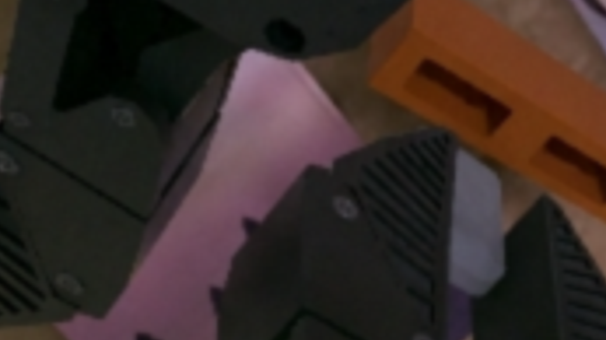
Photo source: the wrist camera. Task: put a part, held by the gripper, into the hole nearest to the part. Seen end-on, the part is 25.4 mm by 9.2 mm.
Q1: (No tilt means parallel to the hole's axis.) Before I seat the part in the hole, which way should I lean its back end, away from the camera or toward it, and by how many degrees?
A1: Away from the camera, by 6.5 degrees.
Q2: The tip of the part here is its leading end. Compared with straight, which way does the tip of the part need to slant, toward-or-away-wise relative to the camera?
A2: Toward the camera
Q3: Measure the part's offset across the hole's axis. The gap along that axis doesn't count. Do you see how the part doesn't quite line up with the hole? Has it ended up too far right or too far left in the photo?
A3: It's ended up too far left.
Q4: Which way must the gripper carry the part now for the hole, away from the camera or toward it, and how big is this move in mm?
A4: Toward the camera, 12 mm.
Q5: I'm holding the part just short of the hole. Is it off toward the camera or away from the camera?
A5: It's off away from the camera.
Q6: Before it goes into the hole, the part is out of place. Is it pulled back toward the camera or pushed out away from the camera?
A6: Pushed out
